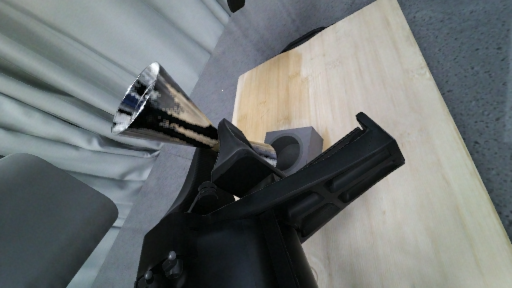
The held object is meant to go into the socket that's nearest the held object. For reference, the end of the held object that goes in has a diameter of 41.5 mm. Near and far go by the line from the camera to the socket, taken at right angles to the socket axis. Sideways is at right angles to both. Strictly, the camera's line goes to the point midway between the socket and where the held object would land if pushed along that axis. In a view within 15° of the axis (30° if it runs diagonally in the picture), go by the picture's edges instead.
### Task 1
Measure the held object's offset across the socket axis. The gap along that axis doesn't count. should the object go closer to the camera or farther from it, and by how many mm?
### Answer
farther from the camera, 16 mm
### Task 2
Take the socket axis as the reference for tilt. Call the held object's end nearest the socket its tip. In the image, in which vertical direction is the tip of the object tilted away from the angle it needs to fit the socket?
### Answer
Up
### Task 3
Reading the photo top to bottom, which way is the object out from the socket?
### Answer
Toward the bottom
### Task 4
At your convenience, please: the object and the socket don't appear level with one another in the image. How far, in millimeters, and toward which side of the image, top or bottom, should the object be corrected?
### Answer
Toward the top, 23 mm
